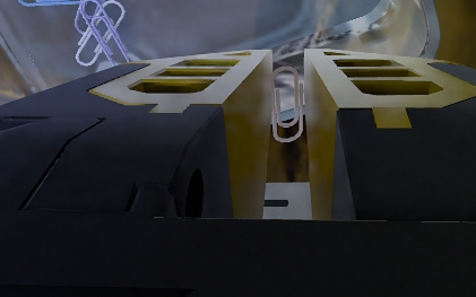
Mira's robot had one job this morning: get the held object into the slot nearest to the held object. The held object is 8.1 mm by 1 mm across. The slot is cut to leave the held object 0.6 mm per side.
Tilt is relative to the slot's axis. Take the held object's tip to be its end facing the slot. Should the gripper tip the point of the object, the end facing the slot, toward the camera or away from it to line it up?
Toward the camera

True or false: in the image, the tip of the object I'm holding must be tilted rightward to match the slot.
True

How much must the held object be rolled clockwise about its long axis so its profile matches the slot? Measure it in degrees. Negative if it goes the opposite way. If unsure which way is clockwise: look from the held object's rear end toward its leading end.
16

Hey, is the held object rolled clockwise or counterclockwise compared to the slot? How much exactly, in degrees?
Counterclockwise, 16 deg

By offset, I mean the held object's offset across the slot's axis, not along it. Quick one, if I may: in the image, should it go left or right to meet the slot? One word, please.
left

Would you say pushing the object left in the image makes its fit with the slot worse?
No

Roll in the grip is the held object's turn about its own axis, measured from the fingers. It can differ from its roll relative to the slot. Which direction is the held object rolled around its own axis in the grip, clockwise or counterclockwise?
Counterclockwise

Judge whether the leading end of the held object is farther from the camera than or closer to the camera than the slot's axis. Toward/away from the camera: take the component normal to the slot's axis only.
Farther

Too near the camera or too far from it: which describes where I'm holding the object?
Too far from it.

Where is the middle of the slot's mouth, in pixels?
(272, 203)

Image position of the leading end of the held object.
(288, 141)

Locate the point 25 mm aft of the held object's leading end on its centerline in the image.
(286, 77)

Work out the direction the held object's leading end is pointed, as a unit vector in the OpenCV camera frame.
[0.05, 0.69, 0.72]

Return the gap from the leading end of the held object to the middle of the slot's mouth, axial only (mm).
17.0 mm

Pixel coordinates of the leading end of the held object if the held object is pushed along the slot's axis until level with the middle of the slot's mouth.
(294, 176)

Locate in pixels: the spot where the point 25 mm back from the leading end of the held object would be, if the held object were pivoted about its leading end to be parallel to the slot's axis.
(278, 75)

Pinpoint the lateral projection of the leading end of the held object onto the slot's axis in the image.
(264, 168)
